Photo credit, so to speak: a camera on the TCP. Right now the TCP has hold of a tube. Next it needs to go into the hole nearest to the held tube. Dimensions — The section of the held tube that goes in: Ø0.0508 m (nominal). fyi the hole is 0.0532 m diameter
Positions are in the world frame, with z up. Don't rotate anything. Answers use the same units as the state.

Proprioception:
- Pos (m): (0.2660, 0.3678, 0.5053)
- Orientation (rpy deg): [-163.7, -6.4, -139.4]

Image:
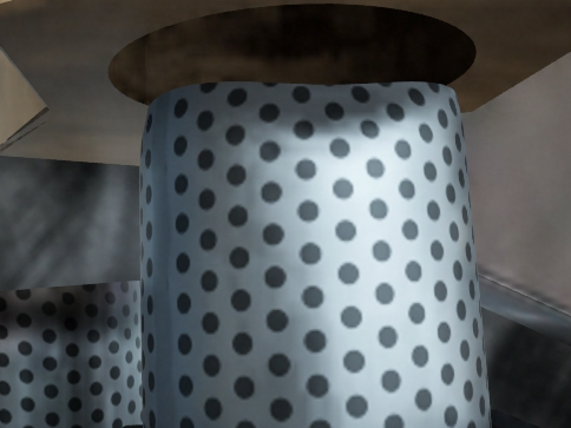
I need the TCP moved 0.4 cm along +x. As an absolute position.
(0.2700, 0.3678, 0.5053)
